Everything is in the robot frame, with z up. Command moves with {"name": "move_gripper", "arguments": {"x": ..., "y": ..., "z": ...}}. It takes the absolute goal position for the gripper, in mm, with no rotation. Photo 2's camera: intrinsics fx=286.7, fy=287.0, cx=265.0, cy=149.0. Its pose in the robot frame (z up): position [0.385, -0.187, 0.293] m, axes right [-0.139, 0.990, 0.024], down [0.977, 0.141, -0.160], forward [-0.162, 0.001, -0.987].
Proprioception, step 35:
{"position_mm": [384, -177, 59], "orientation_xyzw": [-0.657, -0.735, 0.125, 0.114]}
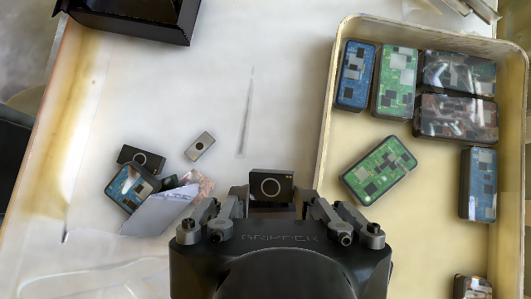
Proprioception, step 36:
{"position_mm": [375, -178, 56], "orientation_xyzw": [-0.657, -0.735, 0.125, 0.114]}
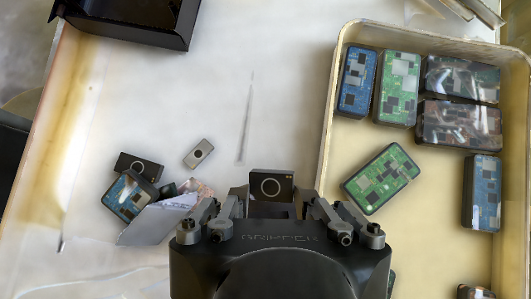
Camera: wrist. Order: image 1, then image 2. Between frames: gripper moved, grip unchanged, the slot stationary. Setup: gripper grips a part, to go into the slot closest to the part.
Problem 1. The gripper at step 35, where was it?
[384, -177, 59]
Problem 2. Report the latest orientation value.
[-0.657, -0.735, 0.125, 0.114]
